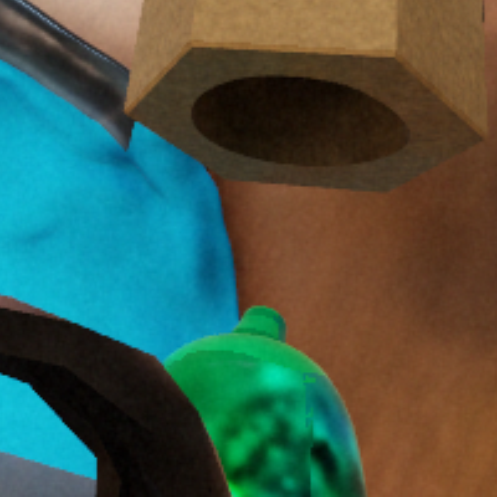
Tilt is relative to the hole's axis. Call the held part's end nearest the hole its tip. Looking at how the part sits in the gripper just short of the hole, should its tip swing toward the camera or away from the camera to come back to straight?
Its tip should swing 3° away from the camera.
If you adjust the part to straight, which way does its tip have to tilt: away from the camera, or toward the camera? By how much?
Away from the camera, 3 degrees
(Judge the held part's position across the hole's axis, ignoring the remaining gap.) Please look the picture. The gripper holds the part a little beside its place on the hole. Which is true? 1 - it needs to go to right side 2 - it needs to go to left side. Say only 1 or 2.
1
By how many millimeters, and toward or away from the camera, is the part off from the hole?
4 mm toward the camera.
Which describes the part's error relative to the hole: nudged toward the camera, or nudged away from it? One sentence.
It's nudged toward the camera.
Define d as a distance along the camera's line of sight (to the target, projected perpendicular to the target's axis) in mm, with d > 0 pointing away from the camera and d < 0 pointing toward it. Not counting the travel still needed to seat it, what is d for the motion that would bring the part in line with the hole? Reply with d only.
4
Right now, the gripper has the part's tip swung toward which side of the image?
Right
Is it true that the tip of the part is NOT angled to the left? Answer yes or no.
yes
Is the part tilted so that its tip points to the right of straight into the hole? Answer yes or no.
yes
